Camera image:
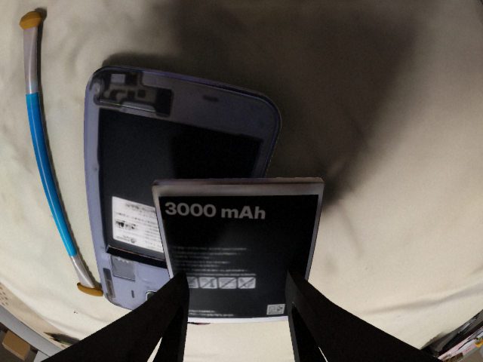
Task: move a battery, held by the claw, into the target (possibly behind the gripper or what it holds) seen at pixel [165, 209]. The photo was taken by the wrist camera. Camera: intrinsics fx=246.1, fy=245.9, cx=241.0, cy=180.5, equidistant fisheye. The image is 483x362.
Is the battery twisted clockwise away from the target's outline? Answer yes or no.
No
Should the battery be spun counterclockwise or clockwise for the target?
Clockwise
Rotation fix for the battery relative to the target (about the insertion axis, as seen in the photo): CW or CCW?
CW
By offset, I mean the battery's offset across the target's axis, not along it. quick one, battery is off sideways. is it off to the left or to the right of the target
to the right
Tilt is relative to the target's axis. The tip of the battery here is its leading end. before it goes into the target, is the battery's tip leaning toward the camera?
no
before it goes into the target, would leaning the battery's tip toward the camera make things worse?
no
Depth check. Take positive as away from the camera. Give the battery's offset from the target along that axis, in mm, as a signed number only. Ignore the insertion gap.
+12
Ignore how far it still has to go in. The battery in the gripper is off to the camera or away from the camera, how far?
Away from the camera, 12 mm.
